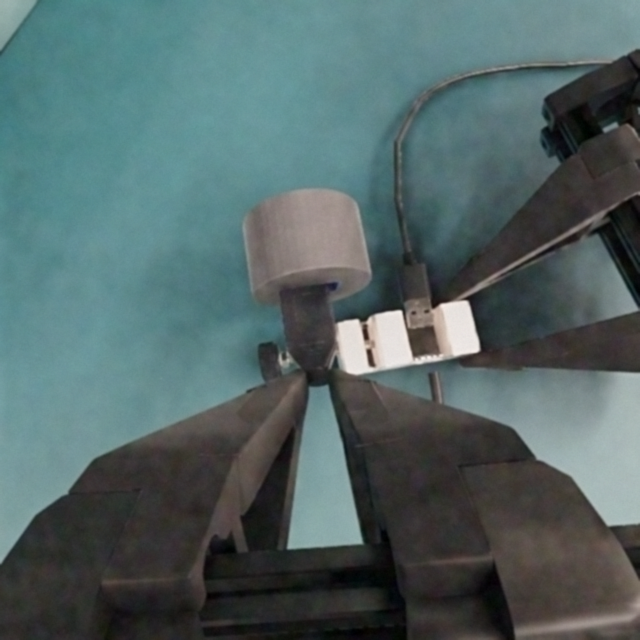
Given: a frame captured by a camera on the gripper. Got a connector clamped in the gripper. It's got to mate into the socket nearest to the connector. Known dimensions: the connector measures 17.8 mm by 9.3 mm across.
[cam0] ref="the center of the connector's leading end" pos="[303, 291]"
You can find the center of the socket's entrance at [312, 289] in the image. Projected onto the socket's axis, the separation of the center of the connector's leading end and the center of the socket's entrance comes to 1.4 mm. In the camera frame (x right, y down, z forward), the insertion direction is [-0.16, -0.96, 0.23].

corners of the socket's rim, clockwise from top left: [286, 288], [339, 281], [336, 290], [287, 297]
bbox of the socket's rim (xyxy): [286, 281, 339, 297]
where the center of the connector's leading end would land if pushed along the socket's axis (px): [302, 288]
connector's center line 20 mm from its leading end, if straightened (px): [311, 345]

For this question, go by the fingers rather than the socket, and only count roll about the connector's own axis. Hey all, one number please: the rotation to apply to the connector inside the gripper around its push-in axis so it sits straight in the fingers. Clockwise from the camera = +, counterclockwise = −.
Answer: -4°

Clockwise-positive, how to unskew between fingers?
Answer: -4°

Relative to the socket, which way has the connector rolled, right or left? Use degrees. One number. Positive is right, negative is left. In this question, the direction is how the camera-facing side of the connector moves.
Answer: -2

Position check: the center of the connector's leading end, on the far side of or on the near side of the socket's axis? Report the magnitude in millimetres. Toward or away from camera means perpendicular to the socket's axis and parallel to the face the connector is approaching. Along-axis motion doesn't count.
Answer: 4 mm to the near side

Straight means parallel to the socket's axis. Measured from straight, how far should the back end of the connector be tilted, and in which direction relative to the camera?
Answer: 11°, away from the camera

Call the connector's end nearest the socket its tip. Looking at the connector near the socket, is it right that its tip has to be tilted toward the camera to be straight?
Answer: Yes

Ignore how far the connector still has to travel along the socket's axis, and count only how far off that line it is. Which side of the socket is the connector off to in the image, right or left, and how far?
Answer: Left, 4 mm
